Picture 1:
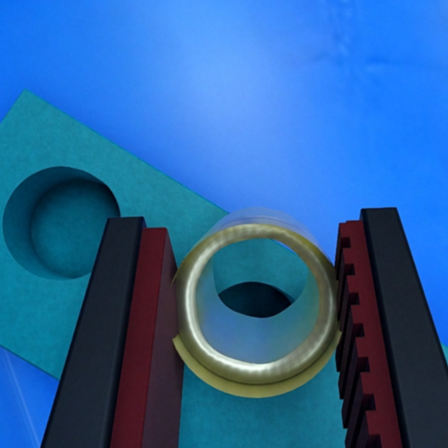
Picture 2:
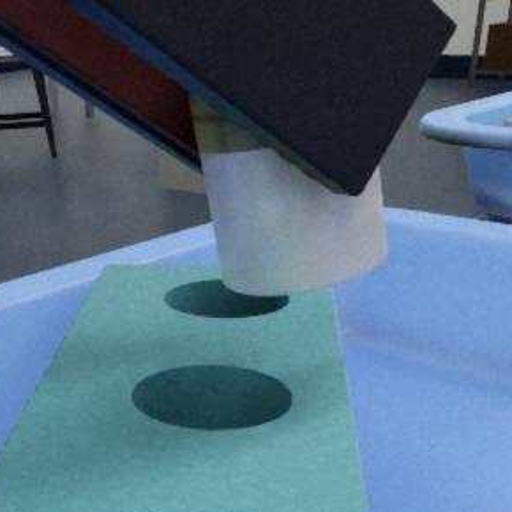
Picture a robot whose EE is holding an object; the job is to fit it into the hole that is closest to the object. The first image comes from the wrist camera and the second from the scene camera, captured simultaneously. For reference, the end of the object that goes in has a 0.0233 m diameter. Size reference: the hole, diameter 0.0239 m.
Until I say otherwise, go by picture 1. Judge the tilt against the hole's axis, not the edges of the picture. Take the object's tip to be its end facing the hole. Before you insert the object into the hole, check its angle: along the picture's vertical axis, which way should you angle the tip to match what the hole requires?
Down
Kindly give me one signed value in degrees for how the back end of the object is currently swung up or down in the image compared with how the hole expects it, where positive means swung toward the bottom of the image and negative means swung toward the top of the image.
+10°
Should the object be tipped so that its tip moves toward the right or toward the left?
Its tip should move toward the left.
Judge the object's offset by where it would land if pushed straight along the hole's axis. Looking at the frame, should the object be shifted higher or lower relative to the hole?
Lower
